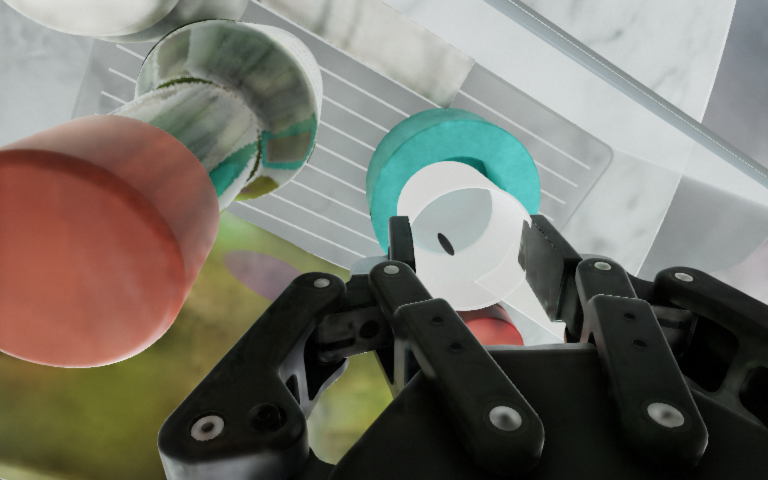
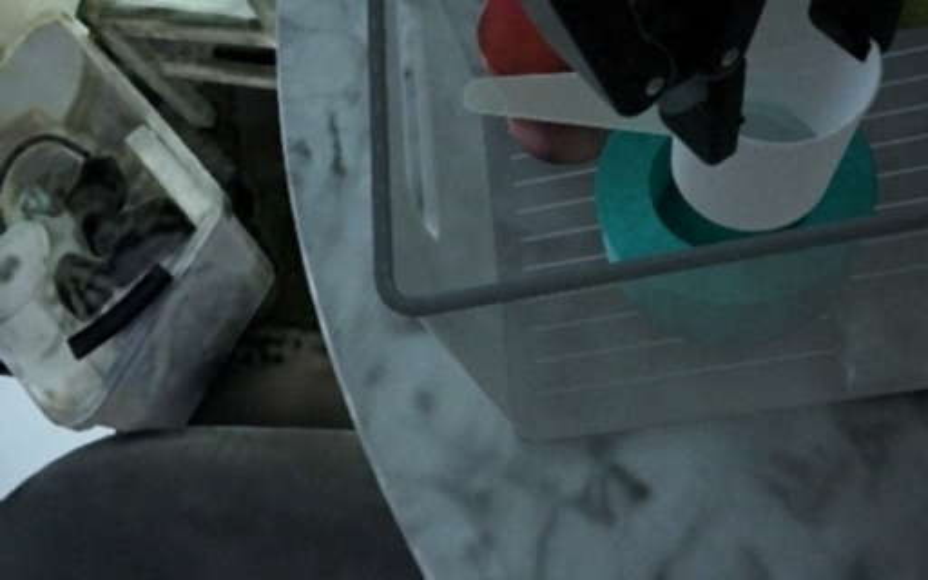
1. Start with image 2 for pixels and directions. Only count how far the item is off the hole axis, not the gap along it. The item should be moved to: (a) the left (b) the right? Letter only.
a
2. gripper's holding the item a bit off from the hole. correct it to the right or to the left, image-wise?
to the left
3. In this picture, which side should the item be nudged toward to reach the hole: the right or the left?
It should be nudged toward the left.
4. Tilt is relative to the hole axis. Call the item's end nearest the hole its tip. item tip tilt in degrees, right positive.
-6
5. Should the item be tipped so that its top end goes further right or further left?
left
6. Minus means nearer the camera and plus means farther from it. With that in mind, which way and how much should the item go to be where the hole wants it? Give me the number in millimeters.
-3.9 mm
